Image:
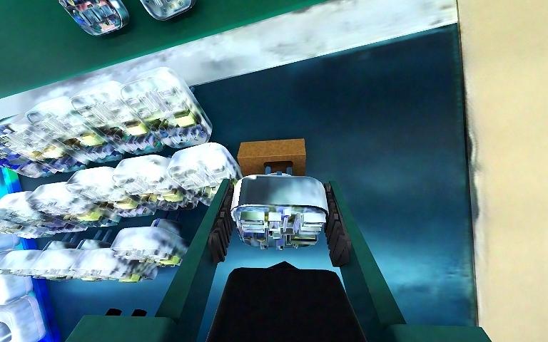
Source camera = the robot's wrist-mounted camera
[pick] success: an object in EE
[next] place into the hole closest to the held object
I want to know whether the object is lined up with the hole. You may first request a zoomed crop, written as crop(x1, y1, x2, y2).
crop(240, 140, 360, 260)
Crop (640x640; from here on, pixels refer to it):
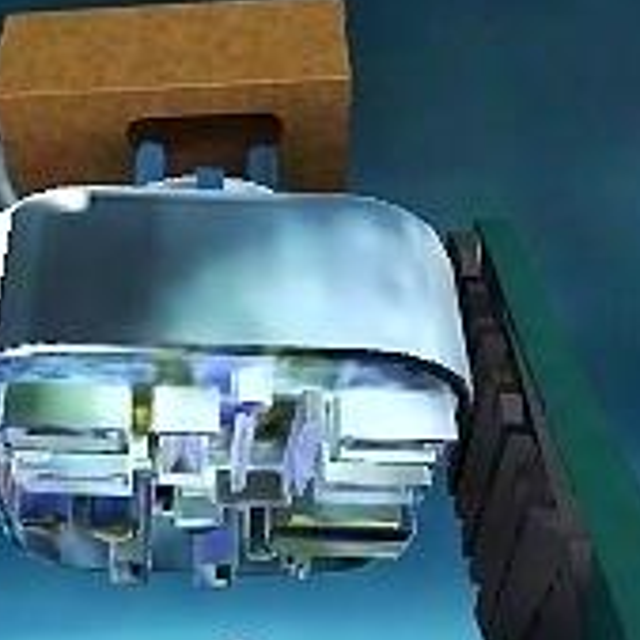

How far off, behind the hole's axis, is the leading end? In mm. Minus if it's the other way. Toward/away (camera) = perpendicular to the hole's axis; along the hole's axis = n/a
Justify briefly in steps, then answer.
Leading end at [206, 146], hole at [205, 133]
Gap along the axis ≈ 1.1 mm
Pushed straight in, it lands at [206, 142]
Its miss has a component of 9.1 px away from the viewer
Scale that way ≈ 4.21 px/mm
Offset = 9.1 / 4.21 = 2.2 mm
Answer: 2.2

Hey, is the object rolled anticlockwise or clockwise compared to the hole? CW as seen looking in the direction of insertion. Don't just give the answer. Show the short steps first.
Across its leading end, its midline runs from [140, 144] to [272, 148]
Matched to the hole, that would run from [141, 149] to [272, 143]
So it's rolled about 7° clockwise
Answer: Clockwise

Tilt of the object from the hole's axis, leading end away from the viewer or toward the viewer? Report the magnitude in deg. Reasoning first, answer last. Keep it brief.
Leading end at [206, 146]
50 mm back along its center line: [203, 425]
If it were straight, that would be at [199, 405]
The difference has a component of 21.9 px away from the viewer
At about 3.75 px/mm, that's 21.9 / 3.75 = 5.8 mm
Its back end leans asin(5.8 / 50) = 7° that way, so its leading end points toward the viewer
Answer: 7 degrees toward

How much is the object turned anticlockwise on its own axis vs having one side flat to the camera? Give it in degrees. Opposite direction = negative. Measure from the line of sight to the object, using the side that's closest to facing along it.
-2

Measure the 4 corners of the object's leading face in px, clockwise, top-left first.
[140, 136], [273, 140], [271, 156], [140, 152]

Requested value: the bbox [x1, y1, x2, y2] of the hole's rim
[125, 111, 286, 153]

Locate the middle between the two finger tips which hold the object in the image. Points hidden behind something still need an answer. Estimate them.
[207, 290]

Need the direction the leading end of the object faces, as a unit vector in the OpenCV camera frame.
[0.02, -0.79, 0.61]
